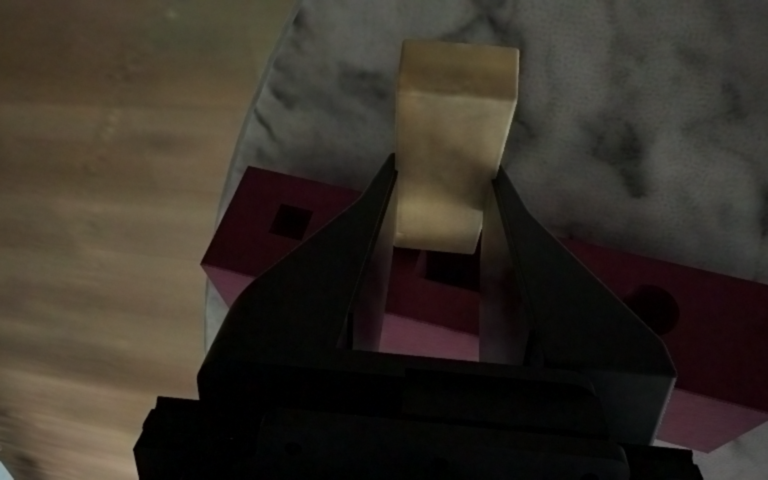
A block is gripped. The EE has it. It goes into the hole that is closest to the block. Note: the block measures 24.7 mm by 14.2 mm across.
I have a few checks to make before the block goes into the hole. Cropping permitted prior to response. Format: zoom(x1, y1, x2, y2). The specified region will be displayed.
zoom(270, 30, 630, 390)
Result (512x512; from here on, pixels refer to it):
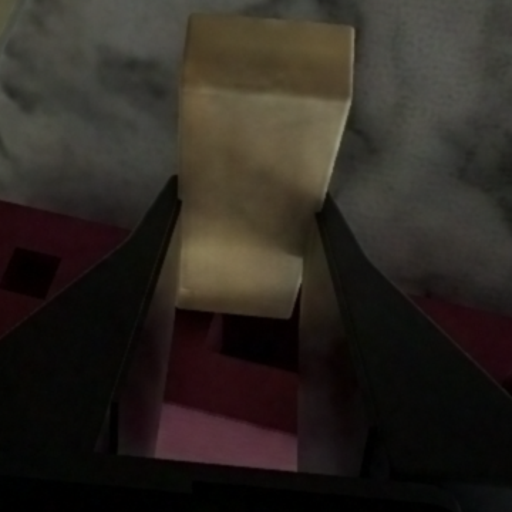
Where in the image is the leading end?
(235, 285)
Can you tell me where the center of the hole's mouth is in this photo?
(272, 331)
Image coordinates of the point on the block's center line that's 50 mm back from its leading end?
(254, 154)
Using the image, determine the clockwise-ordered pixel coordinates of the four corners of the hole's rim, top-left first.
(222, 286), (341, 314), (325, 380), (202, 349)
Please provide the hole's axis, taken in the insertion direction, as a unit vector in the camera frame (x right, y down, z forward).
[0.06, 0.49, 0.87]
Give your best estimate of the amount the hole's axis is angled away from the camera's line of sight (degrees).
27°
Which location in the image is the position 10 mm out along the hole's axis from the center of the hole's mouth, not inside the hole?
(274, 309)
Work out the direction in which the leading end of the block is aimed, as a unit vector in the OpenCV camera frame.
[0.01, 0.43, 0.90]
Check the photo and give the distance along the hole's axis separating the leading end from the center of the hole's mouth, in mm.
5 mm
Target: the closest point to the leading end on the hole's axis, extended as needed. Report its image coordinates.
(273, 321)
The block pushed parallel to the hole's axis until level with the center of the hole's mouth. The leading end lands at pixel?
(235, 297)
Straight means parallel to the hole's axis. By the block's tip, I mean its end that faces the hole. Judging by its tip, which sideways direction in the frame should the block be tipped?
Right
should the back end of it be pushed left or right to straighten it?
left
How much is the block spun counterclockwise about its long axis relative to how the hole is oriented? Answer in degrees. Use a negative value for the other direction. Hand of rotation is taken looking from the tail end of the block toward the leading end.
10
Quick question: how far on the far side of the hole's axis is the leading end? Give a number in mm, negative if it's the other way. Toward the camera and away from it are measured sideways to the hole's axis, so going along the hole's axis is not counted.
8
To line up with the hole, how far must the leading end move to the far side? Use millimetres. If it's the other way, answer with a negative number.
-8
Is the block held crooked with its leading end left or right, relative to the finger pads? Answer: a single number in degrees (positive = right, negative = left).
0
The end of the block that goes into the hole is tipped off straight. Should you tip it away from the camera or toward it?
toward
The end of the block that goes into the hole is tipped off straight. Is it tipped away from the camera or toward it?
away
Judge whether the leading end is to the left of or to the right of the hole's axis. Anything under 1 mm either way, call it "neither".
Left
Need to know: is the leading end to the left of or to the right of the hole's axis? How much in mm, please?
Left, 9 mm
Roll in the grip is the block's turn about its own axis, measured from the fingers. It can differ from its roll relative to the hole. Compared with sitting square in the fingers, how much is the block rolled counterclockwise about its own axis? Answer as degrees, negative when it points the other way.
-1
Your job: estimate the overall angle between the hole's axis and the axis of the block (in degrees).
4°
